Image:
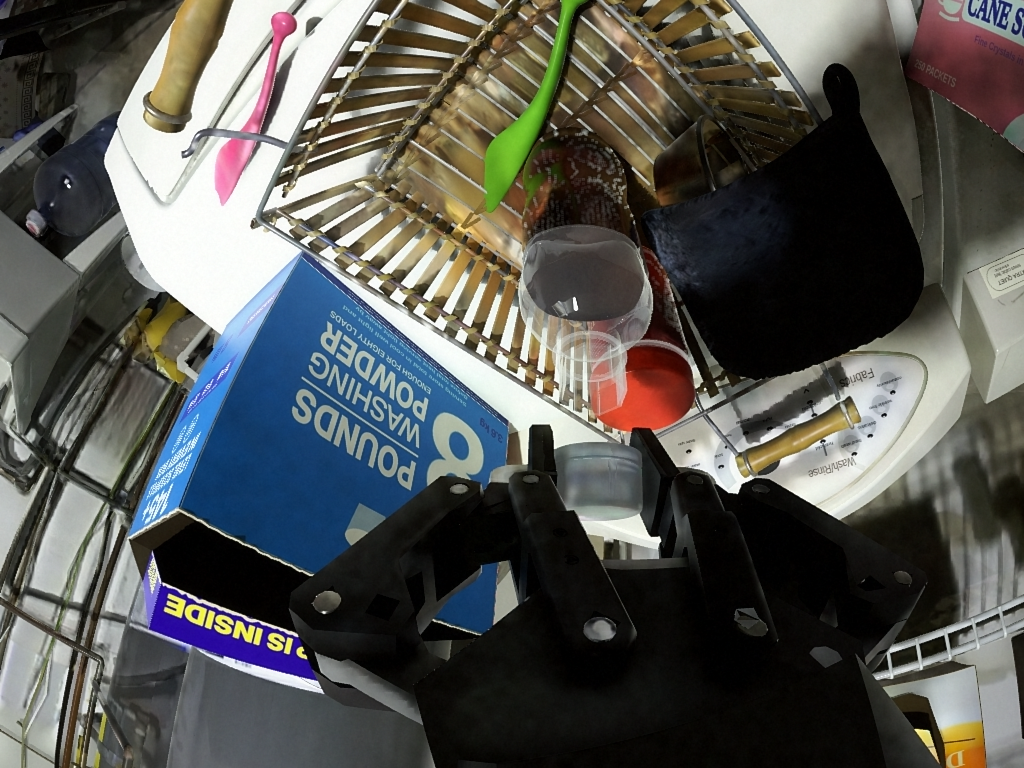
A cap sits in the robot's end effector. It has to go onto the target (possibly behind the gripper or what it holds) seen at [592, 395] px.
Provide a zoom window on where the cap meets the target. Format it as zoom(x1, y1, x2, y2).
zoom(440, 270, 700, 530)
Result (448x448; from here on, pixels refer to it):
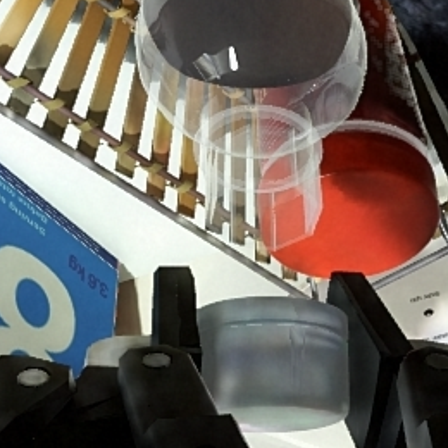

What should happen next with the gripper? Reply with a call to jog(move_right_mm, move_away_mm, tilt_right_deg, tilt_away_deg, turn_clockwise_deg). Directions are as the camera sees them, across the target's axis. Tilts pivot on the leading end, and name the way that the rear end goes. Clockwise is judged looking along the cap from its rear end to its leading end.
jog(-0.4, 7.1, 0, -14, 0)

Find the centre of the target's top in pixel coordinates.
(262, 216)

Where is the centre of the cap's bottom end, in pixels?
(266, 321)

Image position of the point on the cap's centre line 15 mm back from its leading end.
(267, 398)

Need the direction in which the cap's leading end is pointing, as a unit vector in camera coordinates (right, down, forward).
[0.05, -0.90, 0.43]

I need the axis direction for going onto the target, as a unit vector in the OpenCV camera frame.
[0.08, -0.77, 0.63]

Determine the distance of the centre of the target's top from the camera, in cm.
18.3 cm

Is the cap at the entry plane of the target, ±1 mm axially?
no

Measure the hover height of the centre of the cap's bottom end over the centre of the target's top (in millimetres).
31 mm

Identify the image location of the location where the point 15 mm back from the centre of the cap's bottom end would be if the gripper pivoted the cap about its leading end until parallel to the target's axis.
(267, 392)

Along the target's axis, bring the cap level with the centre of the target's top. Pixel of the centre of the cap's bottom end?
(263, 195)
